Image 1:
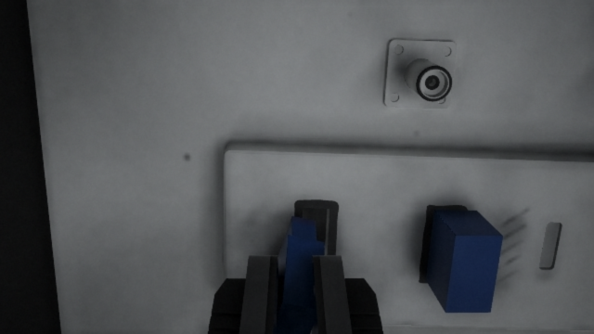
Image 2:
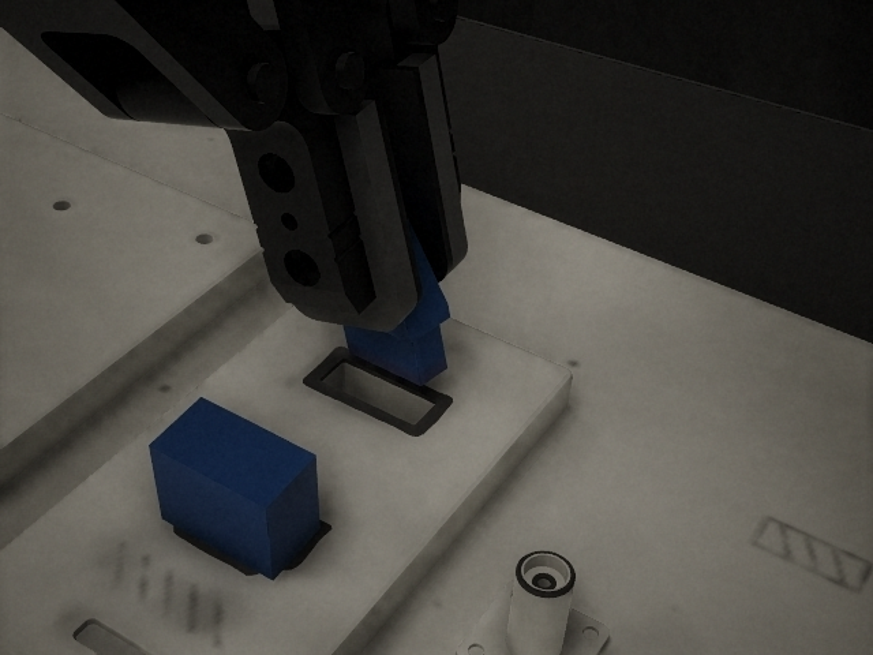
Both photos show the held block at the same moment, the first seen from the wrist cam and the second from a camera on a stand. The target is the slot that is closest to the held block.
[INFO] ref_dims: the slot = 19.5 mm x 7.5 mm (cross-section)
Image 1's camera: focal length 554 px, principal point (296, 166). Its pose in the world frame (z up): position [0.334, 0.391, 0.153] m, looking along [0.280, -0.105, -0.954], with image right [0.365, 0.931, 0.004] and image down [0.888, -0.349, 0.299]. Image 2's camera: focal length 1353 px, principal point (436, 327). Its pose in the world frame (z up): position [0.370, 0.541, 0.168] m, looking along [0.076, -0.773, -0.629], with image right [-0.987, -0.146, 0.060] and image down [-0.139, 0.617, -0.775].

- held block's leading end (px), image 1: (294, 245)
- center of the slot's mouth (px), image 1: (314, 241)
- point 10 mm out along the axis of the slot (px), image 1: (316, 258)
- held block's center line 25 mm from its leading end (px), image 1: (295, 315)
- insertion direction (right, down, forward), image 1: [0.00, -0.30, 0.95]
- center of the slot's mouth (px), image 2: (378, 390)
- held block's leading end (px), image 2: (397, 359)
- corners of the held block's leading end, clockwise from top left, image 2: (348, 352), (375, 335), (448, 367), (421, 386)
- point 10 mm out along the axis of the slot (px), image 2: (380, 345)
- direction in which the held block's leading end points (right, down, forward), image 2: [0.16, 0.83, 0.53]
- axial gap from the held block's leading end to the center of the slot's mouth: 3 mm
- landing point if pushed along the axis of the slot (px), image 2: (396, 373)
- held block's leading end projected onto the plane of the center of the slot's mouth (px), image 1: (294, 240)

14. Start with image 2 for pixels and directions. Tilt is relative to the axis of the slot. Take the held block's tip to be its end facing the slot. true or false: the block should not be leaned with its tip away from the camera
false

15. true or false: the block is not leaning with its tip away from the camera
true

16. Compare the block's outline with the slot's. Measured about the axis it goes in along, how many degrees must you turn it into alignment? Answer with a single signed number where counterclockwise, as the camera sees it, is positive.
+13 degrees

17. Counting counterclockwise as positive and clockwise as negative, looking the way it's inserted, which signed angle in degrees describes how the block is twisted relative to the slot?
-13°

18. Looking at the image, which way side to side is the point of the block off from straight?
Right

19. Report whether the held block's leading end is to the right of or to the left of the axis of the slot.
right

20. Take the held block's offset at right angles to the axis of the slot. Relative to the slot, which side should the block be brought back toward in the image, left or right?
Left

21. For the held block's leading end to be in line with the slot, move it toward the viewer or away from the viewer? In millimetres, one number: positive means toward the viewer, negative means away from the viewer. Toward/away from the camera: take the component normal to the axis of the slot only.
5

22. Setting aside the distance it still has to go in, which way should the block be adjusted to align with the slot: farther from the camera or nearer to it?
Nearer

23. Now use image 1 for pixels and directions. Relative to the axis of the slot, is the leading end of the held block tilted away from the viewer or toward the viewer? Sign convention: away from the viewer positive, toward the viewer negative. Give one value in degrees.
-14

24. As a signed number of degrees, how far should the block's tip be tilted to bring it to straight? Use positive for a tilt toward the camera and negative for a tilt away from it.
-14°
